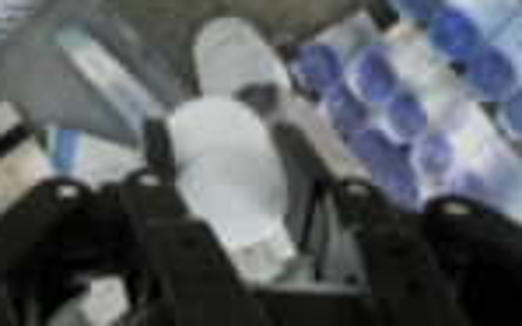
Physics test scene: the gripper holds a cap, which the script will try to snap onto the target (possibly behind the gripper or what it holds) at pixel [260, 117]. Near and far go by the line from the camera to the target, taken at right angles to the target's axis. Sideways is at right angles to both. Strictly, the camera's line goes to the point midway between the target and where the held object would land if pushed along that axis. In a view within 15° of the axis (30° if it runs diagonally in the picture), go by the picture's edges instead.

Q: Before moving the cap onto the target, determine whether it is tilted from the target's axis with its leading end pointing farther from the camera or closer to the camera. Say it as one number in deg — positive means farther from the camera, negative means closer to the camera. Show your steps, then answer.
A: Leading end at (211, 144)
30 mm back along its center line: (225, 191)
If it were straight, that would be at (220, 184)
The difference has a component of 8.1 px farther from the camera
At about 3.38 px/mm, that's 8.1 / 3.38 = 2.4 mm
Its rear end leans asin(2.4 / 30) = 5° that way, so its leading end points closer to the camera
Answer: -5
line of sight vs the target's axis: 21 deg

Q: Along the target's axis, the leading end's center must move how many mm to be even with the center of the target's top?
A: Hard to tell from this far: probably 2 to 23 mm. A closer look would settle it.
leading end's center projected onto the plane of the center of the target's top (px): (206, 123)
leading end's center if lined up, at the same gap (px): (270, 137)
